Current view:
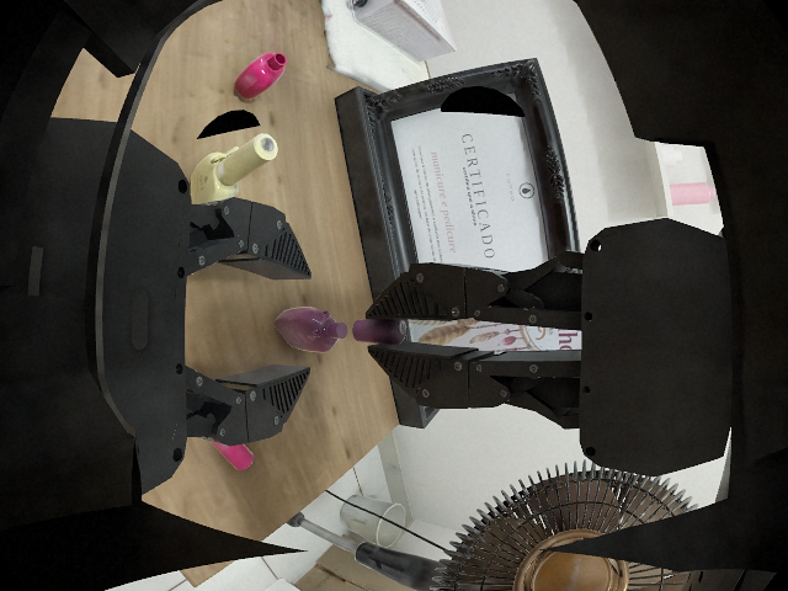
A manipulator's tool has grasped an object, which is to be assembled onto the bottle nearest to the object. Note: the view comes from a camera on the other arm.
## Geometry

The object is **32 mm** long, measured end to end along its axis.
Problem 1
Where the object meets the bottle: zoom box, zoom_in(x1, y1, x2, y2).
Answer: zoom_in(270, 260, 400, 390)
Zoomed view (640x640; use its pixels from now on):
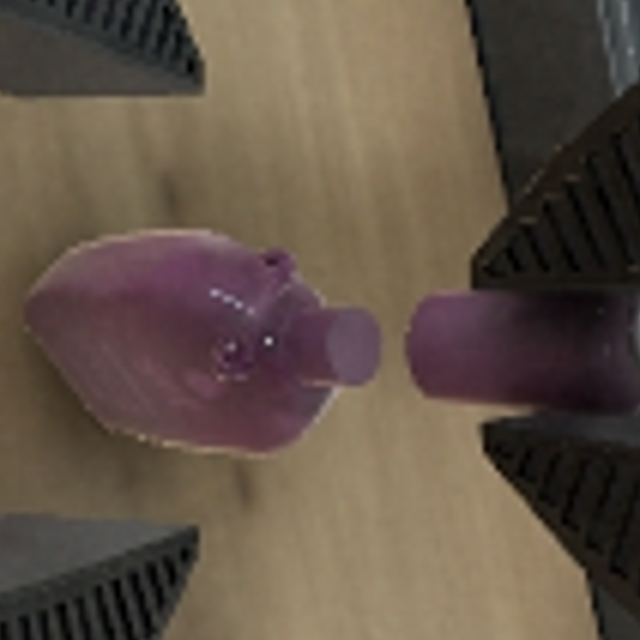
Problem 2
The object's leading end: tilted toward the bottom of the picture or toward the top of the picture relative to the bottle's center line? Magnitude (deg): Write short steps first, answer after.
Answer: Leading end at (437, 346)
30 mm back along its center line: (627, 348)
If it were straight, that would be at (620, 346)
The difference has a component of 1.7 px toward the bottom of the picture
At about 7.94 px/mm, that's 1.7 / 7.94 = 0.2 mm
Its tail end leans asin(0.2 / 30) = 0° that way
Answer: 0°
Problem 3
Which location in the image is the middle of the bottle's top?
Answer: (355, 346)
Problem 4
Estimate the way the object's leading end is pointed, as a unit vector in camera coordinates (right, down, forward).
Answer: [-0.86, 0.05, 0.51]
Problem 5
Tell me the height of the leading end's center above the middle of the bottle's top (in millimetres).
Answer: 15.1
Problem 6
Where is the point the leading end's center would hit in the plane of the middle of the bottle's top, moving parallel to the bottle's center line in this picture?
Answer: (356, 345)
